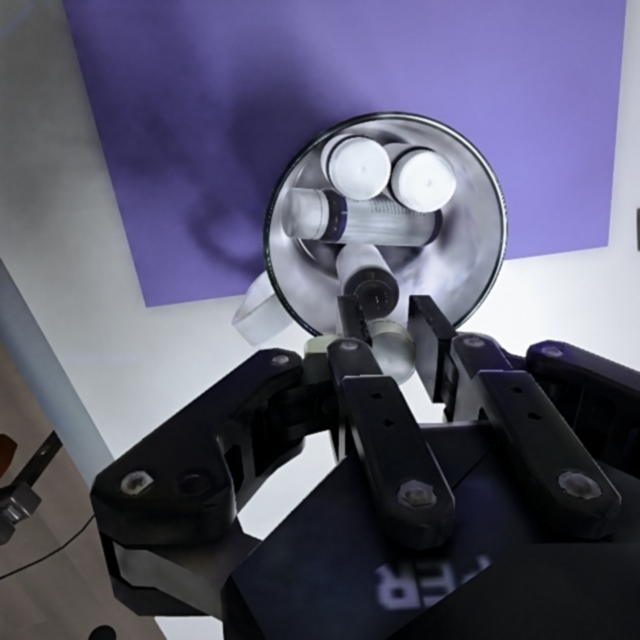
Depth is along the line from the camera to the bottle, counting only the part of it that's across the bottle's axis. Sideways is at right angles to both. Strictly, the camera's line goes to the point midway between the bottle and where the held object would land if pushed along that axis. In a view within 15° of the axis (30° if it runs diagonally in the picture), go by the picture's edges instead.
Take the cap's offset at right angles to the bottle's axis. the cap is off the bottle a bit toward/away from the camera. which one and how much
away, 8 mm
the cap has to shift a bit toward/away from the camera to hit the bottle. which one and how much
toward, 8 mm
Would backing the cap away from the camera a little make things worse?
Yes
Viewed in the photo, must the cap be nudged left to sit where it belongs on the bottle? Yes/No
No
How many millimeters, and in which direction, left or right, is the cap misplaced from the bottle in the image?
3 mm, left
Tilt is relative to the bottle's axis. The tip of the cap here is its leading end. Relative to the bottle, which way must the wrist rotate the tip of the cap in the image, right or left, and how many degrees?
Right, 3 degrees
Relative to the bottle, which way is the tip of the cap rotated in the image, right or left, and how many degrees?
Left, 3 degrees
